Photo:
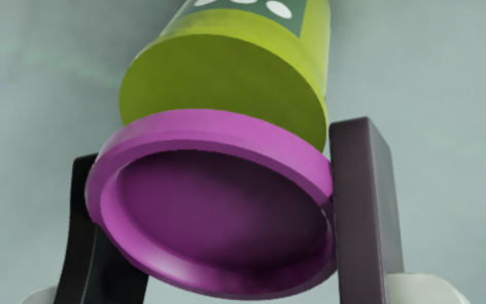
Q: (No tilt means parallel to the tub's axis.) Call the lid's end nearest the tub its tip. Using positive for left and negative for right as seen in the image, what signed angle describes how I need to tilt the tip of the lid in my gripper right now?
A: -2°
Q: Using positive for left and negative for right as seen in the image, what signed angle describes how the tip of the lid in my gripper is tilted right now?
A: 2°
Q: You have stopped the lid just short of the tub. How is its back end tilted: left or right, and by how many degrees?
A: Right, 2°
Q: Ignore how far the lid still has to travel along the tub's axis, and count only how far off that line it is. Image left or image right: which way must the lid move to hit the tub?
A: Image left
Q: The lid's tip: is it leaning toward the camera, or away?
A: toward
